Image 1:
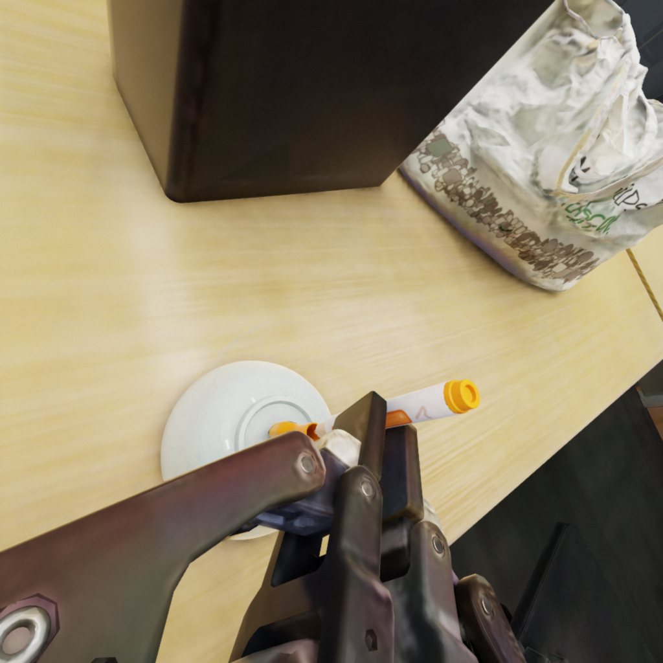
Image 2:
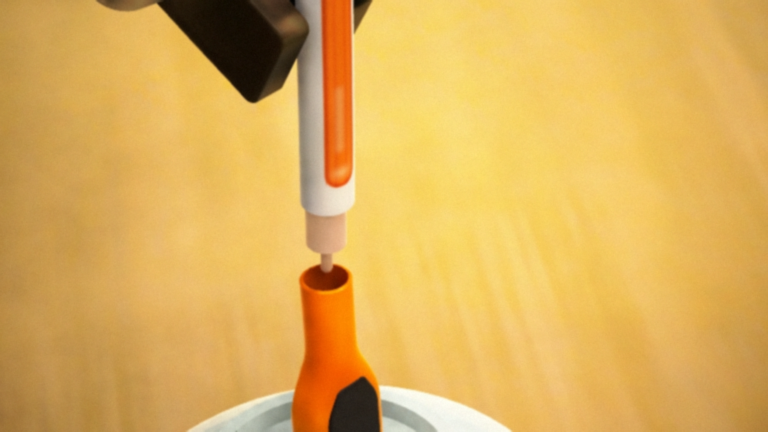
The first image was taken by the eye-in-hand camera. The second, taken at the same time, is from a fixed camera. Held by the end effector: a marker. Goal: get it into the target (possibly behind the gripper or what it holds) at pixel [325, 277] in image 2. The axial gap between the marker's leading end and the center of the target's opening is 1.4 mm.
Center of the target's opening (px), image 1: (314, 432)
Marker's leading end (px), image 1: (315, 432)
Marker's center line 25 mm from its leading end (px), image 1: (342, 425)
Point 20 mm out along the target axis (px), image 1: (333, 430)
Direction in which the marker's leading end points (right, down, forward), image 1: [-0.53, 0.35, 0.77]
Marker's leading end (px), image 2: (326, 271)
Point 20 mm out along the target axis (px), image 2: (319, 191)
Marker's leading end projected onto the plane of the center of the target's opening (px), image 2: (327, 277)
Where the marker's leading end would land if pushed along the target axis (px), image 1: (314, 432)

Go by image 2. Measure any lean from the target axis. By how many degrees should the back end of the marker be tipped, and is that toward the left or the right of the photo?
2°, toward the left.

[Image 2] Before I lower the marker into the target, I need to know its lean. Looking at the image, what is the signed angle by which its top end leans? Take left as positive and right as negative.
-2°

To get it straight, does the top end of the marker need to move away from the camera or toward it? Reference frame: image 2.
Away

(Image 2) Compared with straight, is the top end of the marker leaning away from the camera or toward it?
Toward

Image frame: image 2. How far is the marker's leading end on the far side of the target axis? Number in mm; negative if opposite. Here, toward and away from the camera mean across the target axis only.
0

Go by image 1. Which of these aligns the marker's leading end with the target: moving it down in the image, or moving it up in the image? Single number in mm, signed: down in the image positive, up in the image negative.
0
